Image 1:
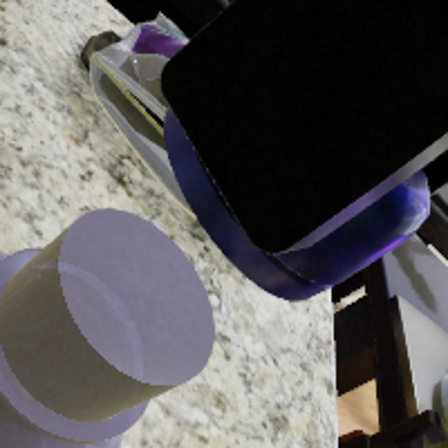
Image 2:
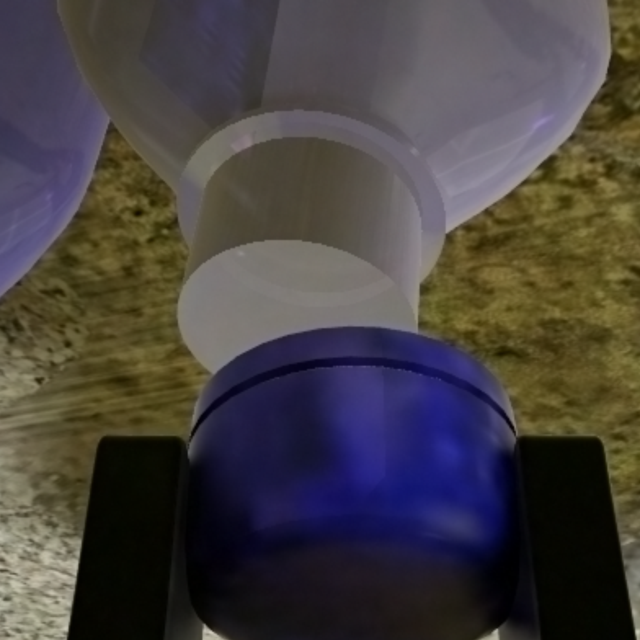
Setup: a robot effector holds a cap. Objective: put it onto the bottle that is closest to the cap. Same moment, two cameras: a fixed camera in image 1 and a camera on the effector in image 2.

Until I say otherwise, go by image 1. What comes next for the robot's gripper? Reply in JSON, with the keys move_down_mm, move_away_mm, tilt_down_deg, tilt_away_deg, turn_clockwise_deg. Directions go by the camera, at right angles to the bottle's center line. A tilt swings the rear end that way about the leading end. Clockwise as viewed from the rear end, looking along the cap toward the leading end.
{"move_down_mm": 2.3, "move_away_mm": -8.2, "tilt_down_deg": -2, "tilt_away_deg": -4, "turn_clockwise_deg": 0}
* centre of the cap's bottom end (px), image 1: x=248, y=194
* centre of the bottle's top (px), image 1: x=143, y=292
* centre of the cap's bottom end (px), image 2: x=353, y=433
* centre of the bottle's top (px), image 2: x=297, y=330
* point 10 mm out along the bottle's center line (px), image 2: x=286, y=402
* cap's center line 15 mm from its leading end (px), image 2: x=355, y=570
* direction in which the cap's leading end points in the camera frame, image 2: [-0.02, -0.83, 0.56]
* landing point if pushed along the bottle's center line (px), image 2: x=365, y=307
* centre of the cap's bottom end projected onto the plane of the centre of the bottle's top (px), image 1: x=164, y=257
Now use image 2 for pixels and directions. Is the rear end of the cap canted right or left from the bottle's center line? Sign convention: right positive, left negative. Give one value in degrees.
5
